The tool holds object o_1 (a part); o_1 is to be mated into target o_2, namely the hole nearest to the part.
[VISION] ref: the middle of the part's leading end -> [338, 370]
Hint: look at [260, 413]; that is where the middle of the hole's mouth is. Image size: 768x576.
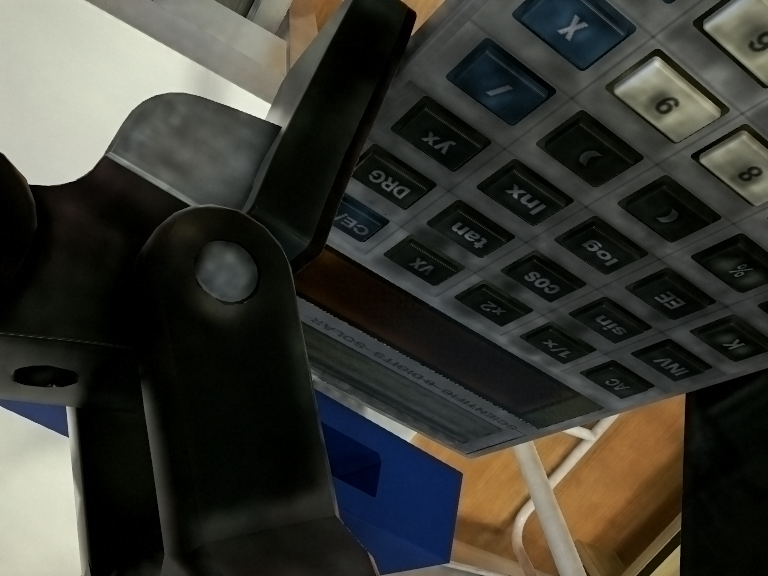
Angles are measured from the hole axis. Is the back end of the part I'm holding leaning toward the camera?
Yes.

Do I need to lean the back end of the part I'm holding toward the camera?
No.

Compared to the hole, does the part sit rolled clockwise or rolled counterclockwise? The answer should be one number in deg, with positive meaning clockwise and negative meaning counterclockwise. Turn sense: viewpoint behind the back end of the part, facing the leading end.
-1

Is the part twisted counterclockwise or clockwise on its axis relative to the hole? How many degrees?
1 degree counterclockwise
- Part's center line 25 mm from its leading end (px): [410, 330]
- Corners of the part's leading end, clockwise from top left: [189, 267], [477, 421], [469, 460], [170, 308]
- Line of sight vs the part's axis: 34 degrees
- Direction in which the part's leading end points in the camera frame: [-0.54, 0.36, 0.76]
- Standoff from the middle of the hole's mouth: 31.1 mm
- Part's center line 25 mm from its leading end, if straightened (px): [420, 328]
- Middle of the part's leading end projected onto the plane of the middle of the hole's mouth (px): [259, 410]
